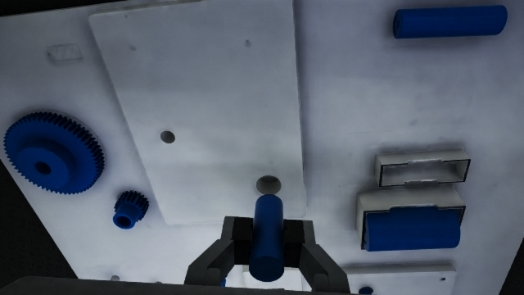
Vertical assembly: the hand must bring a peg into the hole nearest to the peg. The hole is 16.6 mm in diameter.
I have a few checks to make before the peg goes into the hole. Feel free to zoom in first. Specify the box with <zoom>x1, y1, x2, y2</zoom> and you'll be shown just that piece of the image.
<zoom>150, 110, 330, 290</zoom>
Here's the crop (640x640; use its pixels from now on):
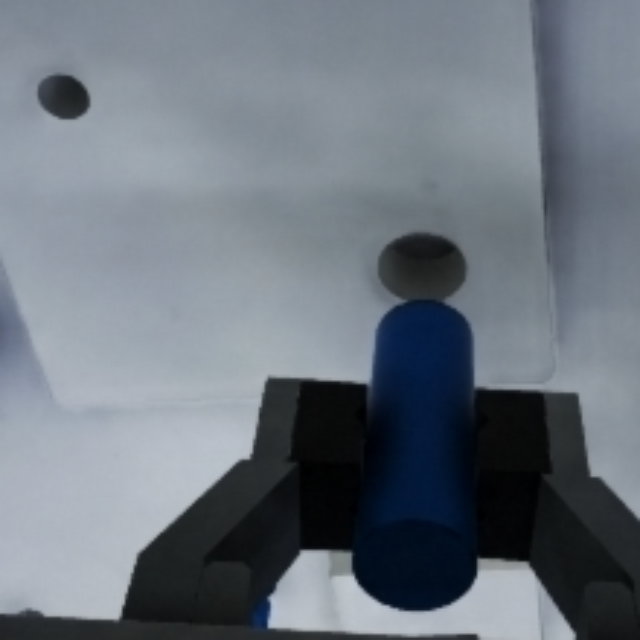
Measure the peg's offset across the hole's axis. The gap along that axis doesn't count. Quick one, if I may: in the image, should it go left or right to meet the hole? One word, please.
left
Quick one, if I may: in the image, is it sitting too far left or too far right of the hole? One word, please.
right
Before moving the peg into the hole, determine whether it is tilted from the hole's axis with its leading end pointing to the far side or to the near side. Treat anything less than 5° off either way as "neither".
Far side
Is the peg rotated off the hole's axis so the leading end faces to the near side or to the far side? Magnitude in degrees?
Far side, 6°
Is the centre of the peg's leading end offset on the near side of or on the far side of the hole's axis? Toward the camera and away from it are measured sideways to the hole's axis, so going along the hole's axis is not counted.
Near side
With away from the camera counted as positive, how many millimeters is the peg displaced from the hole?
-10 mm
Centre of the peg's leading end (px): (424, 338)
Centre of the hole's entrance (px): (421, 269)
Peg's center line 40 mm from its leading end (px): (416, 518)
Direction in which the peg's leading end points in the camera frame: [0.05, -0.44, 0.90]
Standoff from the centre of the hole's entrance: 30 mm
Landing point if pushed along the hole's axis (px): (429, 228)
